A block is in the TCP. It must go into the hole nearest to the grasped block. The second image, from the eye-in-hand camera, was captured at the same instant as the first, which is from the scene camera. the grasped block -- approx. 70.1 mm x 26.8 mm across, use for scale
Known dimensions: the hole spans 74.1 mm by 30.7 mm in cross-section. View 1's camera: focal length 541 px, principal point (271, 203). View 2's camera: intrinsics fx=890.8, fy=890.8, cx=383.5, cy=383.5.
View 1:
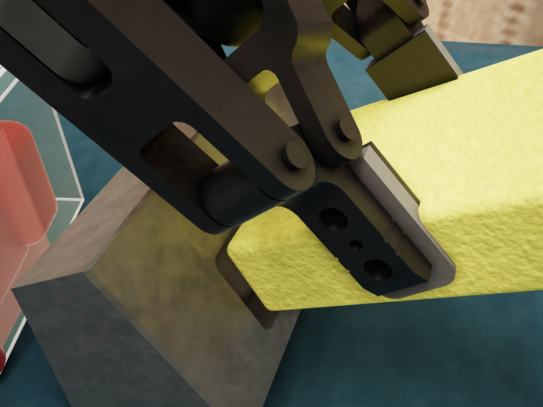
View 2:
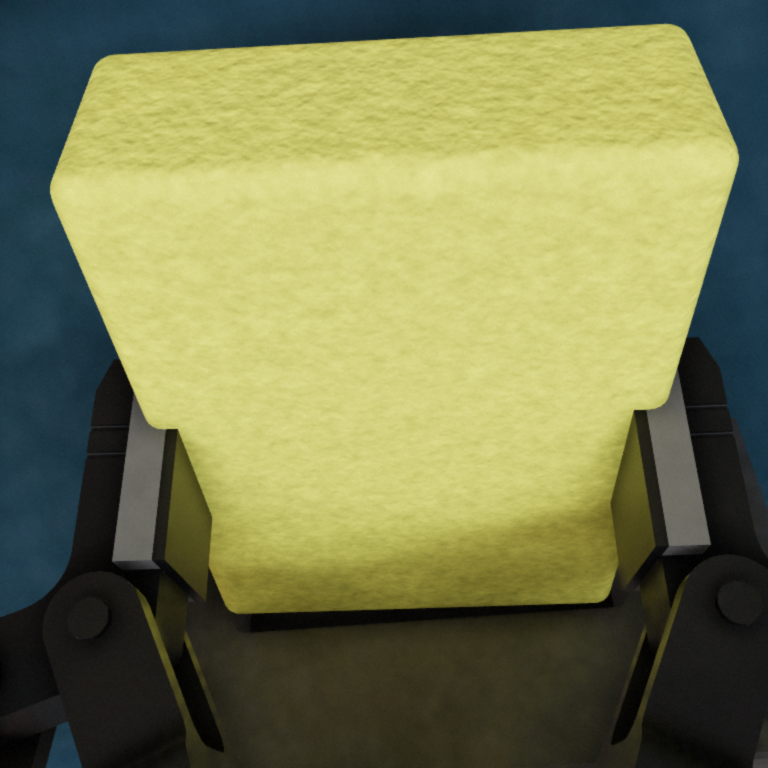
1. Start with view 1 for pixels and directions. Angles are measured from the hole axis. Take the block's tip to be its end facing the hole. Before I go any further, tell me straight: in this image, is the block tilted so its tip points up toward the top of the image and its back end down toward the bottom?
Yes

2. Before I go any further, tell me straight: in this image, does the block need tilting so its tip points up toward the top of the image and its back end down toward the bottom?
No

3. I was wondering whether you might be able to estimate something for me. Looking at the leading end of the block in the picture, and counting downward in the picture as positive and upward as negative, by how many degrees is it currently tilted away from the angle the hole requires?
-2°

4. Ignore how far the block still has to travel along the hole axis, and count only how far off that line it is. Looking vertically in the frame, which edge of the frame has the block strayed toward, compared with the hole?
The top edge

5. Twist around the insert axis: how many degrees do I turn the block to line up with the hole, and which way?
2°, counterclockwise

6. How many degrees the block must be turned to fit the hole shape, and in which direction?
2° counterclockwise
